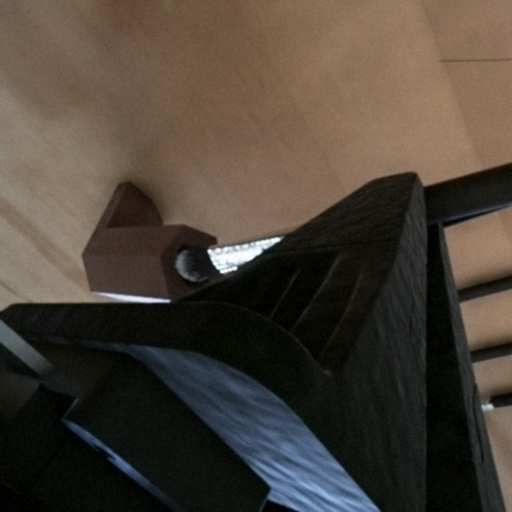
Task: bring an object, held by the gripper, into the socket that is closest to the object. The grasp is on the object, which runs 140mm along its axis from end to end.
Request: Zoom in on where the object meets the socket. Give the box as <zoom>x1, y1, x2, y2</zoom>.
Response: <zoom>50, 190, 270, 410</zoom>
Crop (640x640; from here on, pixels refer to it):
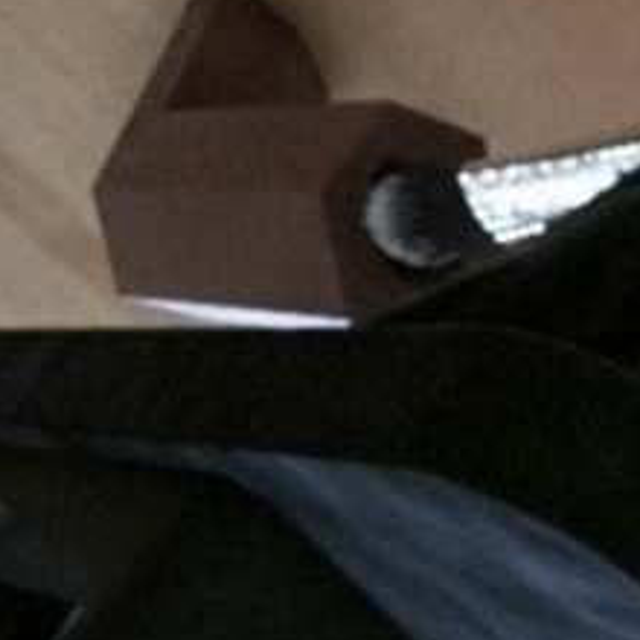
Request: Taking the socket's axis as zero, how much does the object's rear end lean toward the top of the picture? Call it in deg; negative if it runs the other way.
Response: 12
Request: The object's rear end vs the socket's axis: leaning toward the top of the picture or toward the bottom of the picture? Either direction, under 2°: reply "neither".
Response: up
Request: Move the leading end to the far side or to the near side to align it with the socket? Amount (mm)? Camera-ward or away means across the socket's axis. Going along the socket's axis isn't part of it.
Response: far side, 8.7 mm
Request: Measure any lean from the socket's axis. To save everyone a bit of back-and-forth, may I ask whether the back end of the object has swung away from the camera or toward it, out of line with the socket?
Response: Away
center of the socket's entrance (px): (419, 224)
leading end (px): (376, 233)
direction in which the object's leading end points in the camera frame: [-0.78, 0.20, 0.60]
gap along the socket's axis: 3.8 mm
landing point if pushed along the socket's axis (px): (352, 232)
